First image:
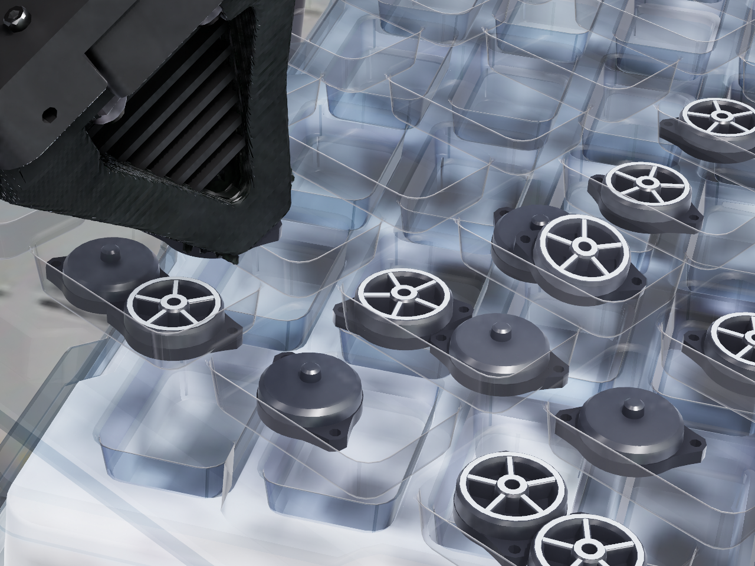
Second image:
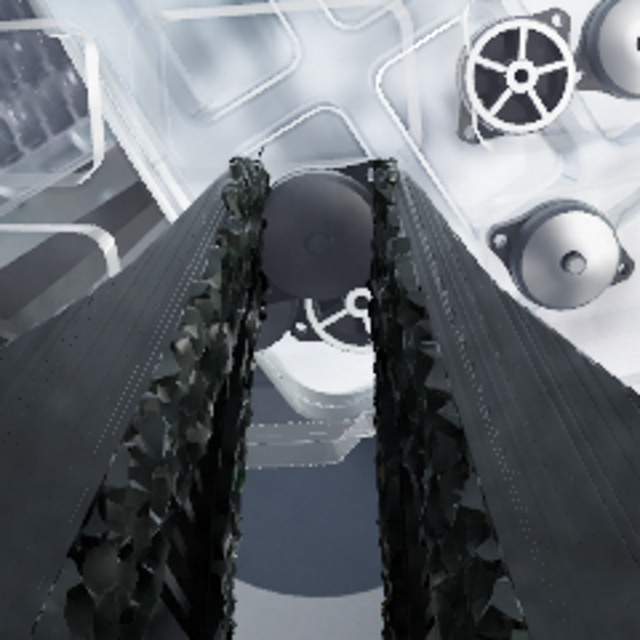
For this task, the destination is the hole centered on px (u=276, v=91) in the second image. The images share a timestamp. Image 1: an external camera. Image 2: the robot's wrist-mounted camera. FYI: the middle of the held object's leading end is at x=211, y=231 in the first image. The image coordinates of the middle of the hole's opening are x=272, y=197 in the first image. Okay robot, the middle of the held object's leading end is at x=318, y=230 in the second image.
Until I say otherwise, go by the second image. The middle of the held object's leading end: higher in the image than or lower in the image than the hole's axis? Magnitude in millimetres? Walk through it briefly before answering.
Leading end at x=318, y=230, hole at x=276, y=91
Gap along the axis ≈ 3.2 mm
Pushed straight in, it lands at x=319, y=225
Its miss has a component of 133.8 px down in the image
Scale that way ≈ 6.7 px/mm
Offset = 133.8 / 6.7 = 20.0 mm
=> Lower, 20.0 mm

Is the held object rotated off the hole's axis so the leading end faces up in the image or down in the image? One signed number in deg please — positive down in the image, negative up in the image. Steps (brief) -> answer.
Leading end at x=318, y=230
10 mm back along its center line: x=318, y=246
If it were straight, that would be at x=317, y=248
The difference has a component of 2.5 px up in the image
At about 7.28 px/mm, that's 2.5 / 7.28 = 0.3 mm
Its back end leans asin(0.3 / 10) = 2° that way, so its leading end points down in the image
=> 2
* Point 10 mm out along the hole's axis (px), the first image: x=272, y=154
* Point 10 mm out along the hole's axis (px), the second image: x=270, y=95
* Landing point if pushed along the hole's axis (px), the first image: x=211, y=245
